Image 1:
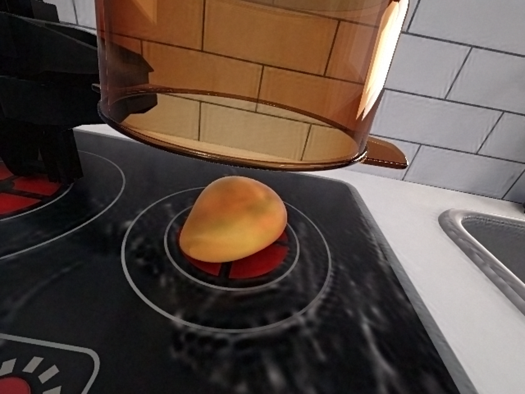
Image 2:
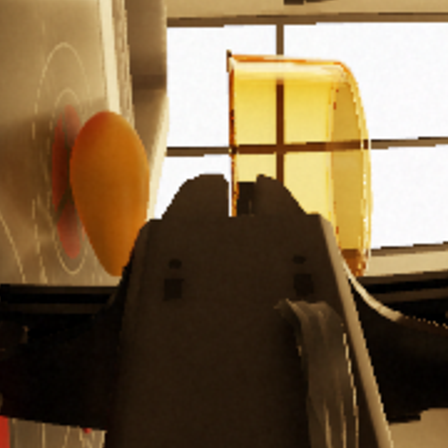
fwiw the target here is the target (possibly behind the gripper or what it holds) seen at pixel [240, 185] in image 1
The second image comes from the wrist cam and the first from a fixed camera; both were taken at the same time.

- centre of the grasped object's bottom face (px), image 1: (243, 119)
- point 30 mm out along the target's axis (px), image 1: (251, 109)
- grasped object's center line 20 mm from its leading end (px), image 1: (251, 53)
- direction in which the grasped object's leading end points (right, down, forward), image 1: [-0.17, 0.85, 0.50]
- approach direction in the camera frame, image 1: [-0.17, 0.85, 0.50]
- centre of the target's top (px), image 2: (148, 180)
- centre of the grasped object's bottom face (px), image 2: (230, 183)
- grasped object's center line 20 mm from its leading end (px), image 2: (292, 180)
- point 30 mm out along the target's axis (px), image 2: (241, 177)
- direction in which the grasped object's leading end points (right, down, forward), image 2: [-1.00, 0.03, -0.05]
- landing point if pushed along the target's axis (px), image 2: (148, 185)
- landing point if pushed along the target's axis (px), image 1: (234, 185)

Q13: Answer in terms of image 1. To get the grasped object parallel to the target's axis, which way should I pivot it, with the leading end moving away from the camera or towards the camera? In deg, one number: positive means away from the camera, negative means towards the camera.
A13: 0

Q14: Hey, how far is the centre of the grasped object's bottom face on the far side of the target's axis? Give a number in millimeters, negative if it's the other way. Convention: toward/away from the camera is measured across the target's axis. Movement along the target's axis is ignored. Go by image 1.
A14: 0

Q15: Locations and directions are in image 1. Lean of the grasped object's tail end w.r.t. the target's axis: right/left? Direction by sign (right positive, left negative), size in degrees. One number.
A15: 0
